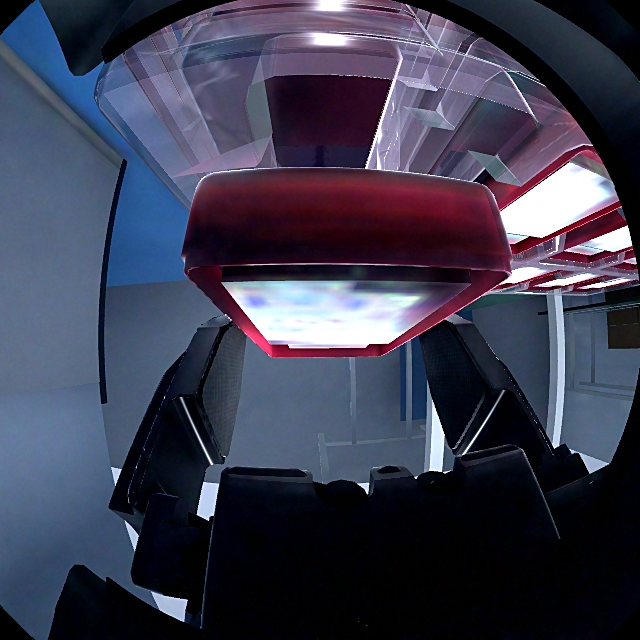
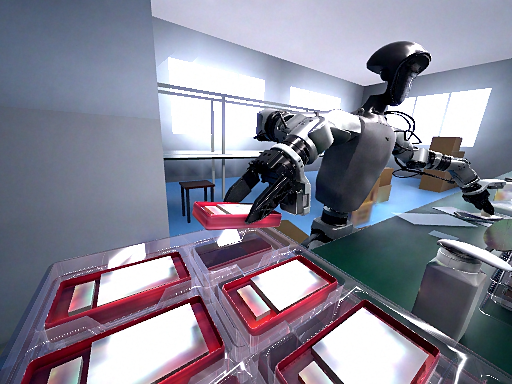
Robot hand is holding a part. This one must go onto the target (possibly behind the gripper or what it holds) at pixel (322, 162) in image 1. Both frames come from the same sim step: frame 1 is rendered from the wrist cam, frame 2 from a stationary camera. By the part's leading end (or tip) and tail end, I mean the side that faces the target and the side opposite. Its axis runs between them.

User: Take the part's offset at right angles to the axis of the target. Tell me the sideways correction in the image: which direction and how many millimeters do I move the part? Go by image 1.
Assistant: Left, 2 mm
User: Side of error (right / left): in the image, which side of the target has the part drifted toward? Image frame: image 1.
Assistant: Right
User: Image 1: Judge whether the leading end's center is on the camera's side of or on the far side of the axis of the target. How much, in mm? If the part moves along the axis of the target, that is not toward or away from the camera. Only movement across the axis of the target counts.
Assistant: 0 mm
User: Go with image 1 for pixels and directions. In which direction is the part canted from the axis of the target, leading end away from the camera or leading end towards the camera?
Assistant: Away
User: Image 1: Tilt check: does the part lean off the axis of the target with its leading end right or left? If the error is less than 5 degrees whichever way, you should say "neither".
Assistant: neither
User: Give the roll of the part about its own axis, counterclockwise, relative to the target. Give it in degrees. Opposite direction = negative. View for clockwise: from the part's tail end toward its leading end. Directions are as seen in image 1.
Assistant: 0
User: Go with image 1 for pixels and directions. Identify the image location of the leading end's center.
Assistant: (333, 281)
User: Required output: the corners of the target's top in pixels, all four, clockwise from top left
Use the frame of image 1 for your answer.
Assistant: (255, 46), (406, 51), (351, 217), (286, 218)
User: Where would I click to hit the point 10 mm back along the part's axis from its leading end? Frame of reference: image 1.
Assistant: (334, 309)
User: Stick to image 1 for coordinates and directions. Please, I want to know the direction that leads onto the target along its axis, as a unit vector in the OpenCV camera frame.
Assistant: [-0.03, -1.00, 0.07]
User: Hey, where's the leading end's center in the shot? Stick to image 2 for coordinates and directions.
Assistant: (237, 221)
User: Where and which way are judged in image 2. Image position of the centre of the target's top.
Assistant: (236, 250)
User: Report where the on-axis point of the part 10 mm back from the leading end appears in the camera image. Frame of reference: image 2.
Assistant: (238, 214)
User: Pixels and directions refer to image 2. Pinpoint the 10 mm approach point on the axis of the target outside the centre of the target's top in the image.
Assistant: (236, 244)
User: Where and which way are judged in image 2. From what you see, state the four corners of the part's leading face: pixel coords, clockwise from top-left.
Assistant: (191, 215), (258, 214), (280, 226), (206, 231)
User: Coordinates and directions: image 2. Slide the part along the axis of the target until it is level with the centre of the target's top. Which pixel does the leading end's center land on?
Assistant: (236, 251)
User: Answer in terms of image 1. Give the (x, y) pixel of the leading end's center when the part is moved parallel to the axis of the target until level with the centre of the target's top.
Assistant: (328, 162)
